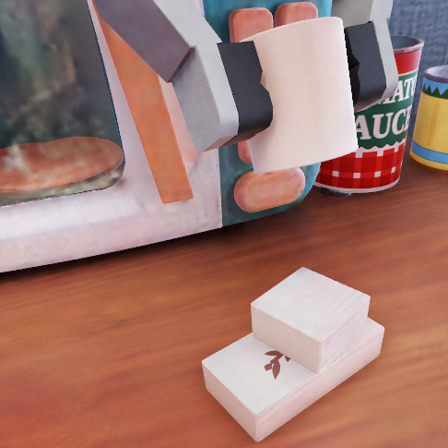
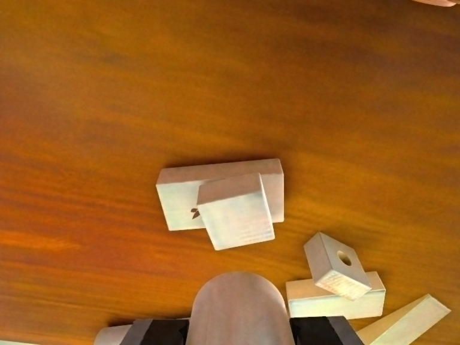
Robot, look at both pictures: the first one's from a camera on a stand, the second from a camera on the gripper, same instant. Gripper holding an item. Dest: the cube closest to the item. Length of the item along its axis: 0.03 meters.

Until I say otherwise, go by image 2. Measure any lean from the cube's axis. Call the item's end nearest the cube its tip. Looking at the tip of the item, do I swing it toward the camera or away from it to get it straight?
Toward
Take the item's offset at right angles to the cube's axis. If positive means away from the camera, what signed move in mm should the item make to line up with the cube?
+4.7 mm
